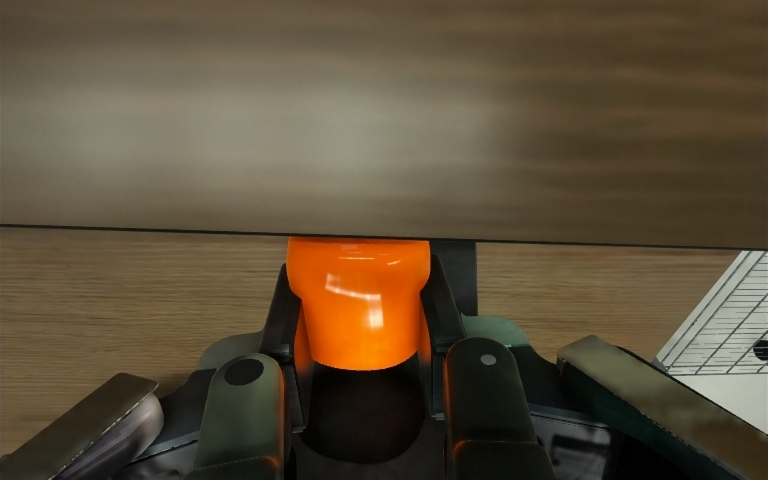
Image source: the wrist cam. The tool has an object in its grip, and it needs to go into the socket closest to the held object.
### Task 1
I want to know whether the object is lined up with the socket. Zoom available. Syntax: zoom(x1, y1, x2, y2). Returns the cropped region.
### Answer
zoom(140, 130, 490, 480)
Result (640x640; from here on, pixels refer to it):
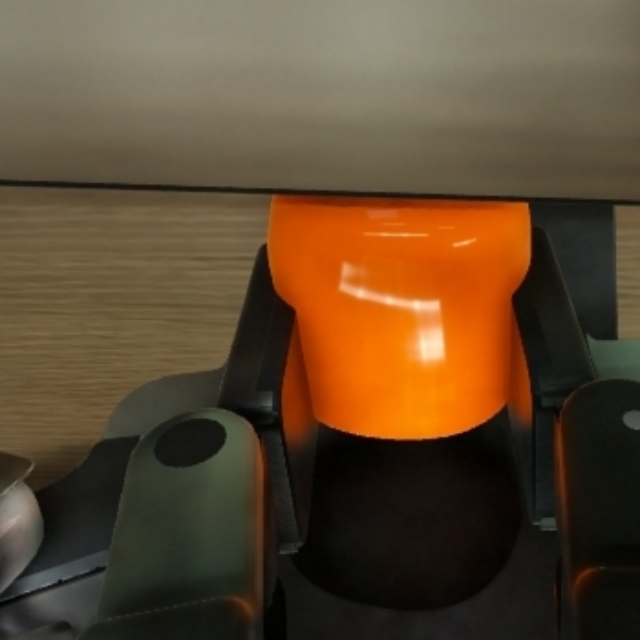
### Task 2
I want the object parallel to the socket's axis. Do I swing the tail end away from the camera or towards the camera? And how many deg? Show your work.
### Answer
Leading end at (409, 366)
20 mm back along its center line: (398, 247)
If it were straight, that would be at (400, 267)
The difference has a component of 22.3 px away from the camera
At about 5.55 px/mm, that's 22.3 / 5.55 = 4.0 mm
Its tail end leans asin(4.0 / 20) = 12° that way, so its leading end points towards the camera
=> 12° towards
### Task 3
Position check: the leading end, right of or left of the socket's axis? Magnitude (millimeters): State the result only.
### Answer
2.7 mm right
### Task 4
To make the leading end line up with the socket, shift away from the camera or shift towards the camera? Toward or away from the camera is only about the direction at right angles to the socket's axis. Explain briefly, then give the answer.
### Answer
Leading end at (409, 366), socket at (403, 491)
Gap along the axis ≈ 20.0 mm
Pushed straight in, it lands at (416, 444)
Its miss has a component of 45.2 px away from the camera
Scale that way ≈ 5.81 px/mm
Offset = 45.2 / 5.81 = 7.8 mm
=> towards
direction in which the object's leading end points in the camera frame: [0.05, 0.86, 0.50]
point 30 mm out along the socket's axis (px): (389, 368)
